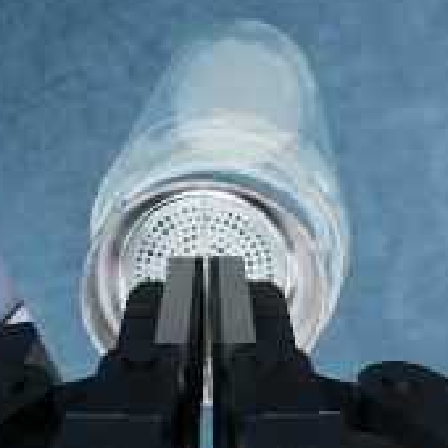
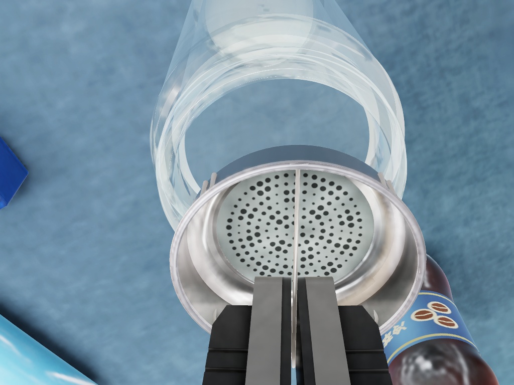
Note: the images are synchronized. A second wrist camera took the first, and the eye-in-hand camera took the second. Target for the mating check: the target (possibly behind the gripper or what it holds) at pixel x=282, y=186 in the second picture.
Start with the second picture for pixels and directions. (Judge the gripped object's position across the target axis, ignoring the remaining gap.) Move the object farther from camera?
No
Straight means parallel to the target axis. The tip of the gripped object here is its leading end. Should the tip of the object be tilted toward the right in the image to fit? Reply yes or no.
no
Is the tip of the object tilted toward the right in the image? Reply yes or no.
yes
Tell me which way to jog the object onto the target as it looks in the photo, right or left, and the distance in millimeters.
Left, 1.0 millimeters
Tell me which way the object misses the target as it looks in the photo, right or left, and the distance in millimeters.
Right, 1.0 millimeters
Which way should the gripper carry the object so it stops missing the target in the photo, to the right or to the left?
It should carry it to the left.
